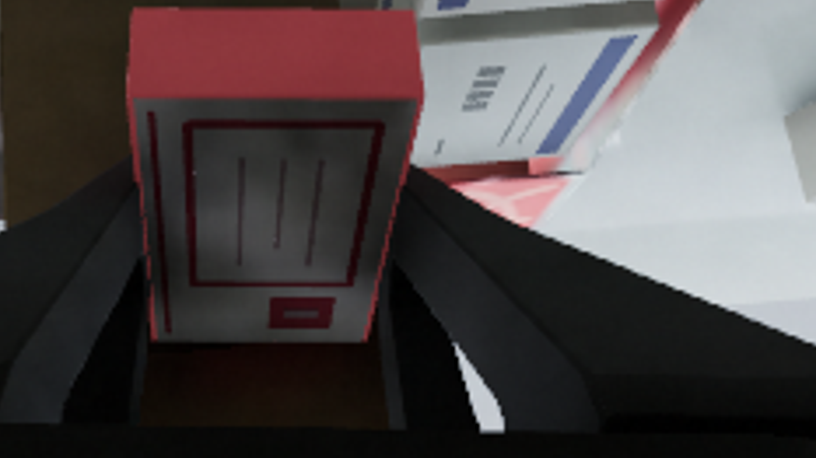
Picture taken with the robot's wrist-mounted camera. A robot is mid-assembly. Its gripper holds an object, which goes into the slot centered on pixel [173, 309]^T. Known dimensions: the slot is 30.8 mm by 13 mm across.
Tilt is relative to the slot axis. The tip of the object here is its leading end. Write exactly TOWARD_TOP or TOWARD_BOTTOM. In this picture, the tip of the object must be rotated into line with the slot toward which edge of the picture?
TOWARD_TOP

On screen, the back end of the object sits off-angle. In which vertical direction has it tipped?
Up

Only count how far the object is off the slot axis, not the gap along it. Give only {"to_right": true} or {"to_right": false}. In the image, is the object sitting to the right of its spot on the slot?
{"to_right": true}

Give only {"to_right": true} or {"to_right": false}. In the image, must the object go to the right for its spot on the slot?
{"to_right": false}

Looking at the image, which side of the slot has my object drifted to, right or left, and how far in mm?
Right, 12.4 mm

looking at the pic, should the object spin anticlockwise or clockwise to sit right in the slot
anticlockwise
